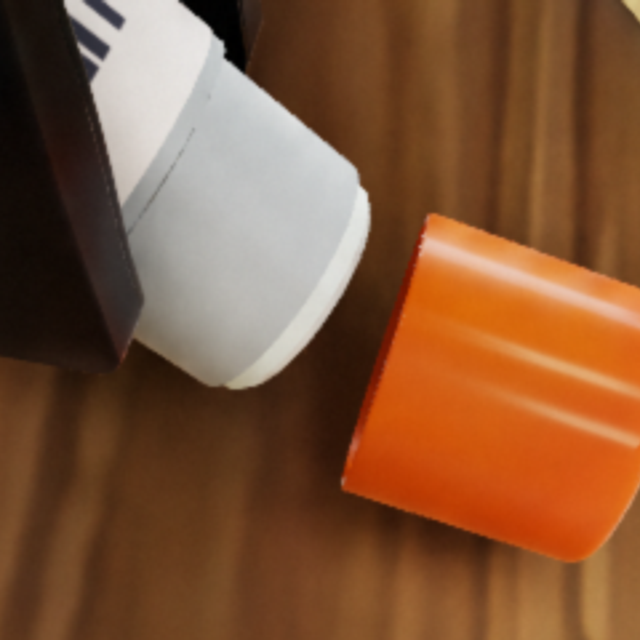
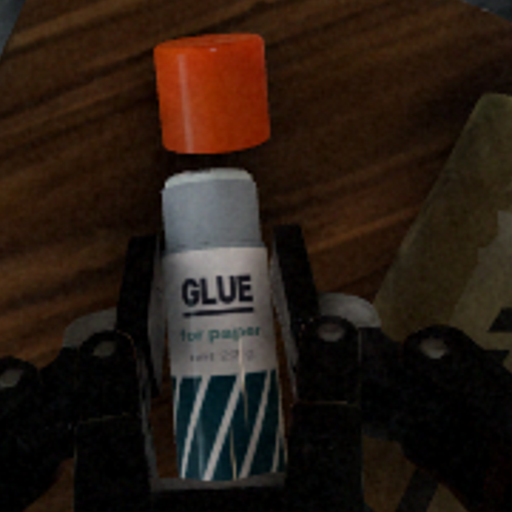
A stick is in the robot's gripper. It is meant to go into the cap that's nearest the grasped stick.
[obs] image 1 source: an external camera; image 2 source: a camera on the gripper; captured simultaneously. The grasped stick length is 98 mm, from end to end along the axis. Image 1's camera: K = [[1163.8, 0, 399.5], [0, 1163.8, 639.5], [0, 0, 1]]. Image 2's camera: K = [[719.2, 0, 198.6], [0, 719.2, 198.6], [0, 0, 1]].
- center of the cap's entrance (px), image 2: [216, 139]
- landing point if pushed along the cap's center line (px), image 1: [391, 326]
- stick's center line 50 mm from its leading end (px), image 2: [225, 374]
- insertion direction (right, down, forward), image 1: [0.95, 0.29, 0.12]
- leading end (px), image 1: [301, 294]
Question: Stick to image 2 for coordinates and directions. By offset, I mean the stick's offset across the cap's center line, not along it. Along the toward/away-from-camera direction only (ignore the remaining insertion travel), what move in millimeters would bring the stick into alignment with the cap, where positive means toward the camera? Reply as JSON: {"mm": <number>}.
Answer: {"mm": -0.6}
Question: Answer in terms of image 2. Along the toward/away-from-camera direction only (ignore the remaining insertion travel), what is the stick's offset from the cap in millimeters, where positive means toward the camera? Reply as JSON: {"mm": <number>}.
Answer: {"mm": 0.6}
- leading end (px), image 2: [207, 176]
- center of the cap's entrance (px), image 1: [383, 354]
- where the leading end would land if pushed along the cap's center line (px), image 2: [204, 141]
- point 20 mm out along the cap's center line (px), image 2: [223, 213]
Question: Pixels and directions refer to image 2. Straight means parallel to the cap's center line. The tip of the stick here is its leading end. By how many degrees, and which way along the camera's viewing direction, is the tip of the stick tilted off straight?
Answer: 26° away from the camera
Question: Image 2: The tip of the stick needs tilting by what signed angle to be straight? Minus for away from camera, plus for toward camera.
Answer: +26°
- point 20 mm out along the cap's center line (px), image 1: [182, 286]
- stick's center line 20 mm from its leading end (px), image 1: [120, 161]
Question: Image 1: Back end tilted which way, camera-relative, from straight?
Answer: Toward the camera.
